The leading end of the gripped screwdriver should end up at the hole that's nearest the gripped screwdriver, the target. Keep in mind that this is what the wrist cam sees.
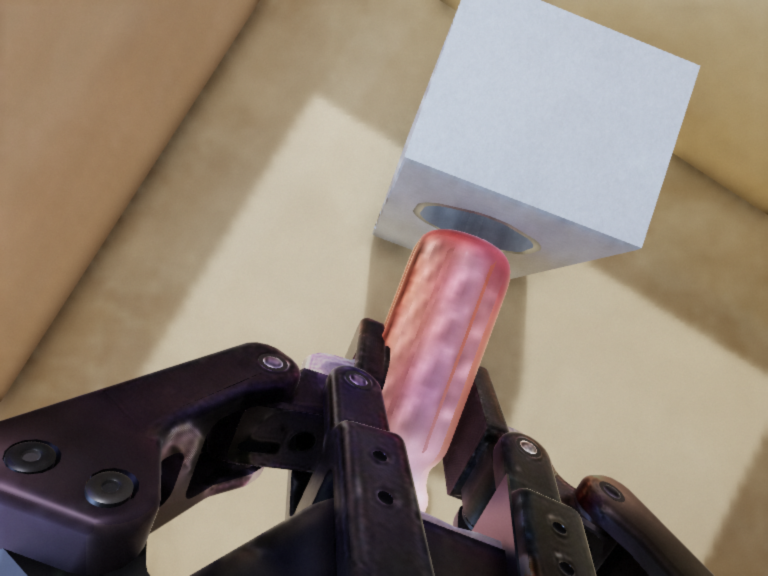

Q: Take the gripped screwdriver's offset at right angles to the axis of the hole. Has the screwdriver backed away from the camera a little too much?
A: No
